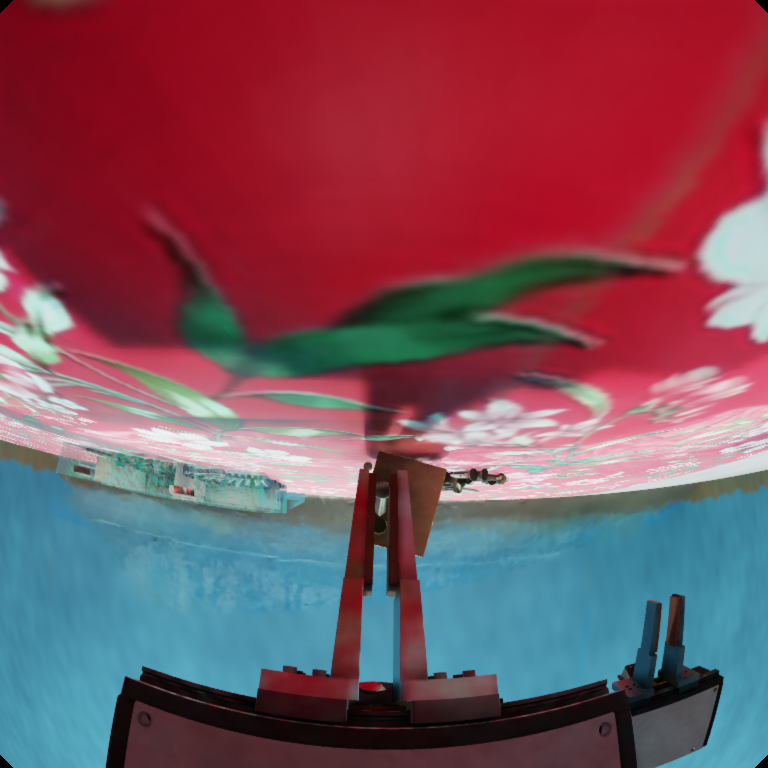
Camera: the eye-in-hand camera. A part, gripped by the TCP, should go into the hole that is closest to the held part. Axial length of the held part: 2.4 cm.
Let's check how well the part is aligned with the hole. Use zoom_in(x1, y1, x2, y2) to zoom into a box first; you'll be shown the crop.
zoom_in(330, 450, 430, 550)
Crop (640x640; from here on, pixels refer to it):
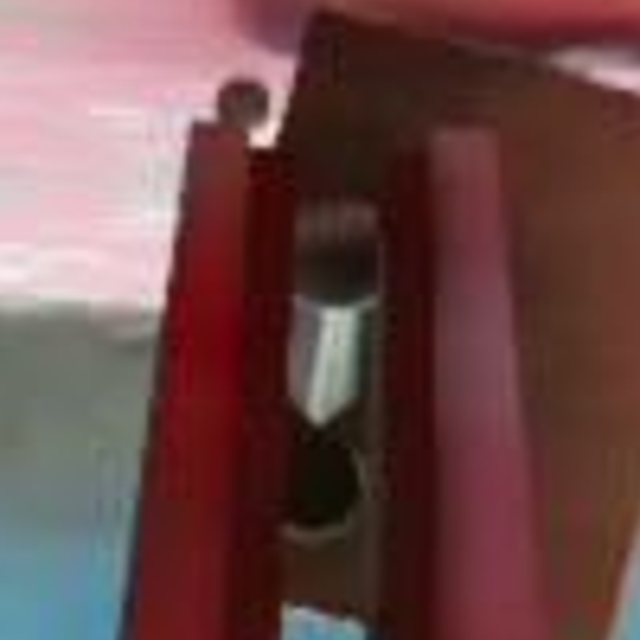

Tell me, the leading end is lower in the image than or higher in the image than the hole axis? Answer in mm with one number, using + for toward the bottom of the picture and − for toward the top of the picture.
-4.8

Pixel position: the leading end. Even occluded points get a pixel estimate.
(317, 421)

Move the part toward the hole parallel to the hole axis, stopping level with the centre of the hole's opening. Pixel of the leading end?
(317, 421)

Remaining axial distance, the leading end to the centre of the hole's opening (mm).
Unclear from nearly end-on: roughly 0 to 8 mm. A look from the side would help.

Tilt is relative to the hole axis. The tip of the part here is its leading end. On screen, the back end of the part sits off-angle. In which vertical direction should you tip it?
Down

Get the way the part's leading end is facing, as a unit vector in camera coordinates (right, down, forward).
[-0.05, 0.73, 0.68]

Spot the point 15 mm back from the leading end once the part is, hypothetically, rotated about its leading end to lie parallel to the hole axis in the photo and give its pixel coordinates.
(319, 422)

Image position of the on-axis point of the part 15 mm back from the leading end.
(328, 321)

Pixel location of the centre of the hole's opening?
(312, 488)
